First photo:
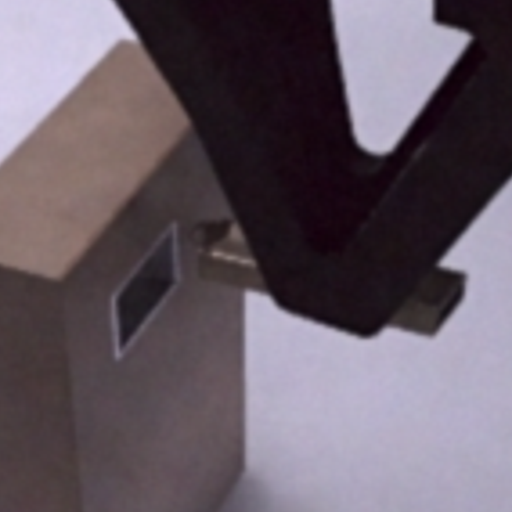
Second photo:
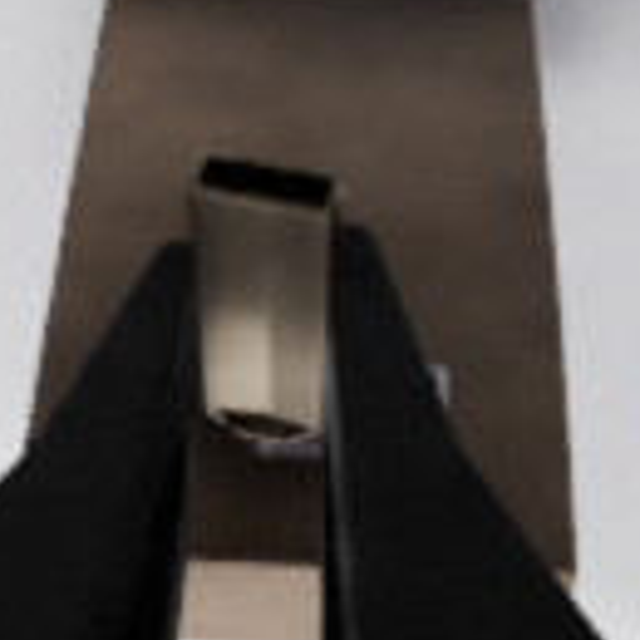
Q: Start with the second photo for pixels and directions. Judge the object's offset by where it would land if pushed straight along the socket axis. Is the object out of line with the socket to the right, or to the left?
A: left
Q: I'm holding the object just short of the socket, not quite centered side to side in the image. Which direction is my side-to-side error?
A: Leftward.
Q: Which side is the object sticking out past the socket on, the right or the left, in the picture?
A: left
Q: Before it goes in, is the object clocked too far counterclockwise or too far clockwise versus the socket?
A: clockwise
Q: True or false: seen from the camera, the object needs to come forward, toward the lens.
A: False
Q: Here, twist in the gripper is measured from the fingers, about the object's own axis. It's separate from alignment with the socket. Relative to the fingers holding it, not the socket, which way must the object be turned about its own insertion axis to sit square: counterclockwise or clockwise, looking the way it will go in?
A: Counterclockwise
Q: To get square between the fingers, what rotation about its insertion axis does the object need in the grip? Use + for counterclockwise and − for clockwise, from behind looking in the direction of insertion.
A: 10.5°
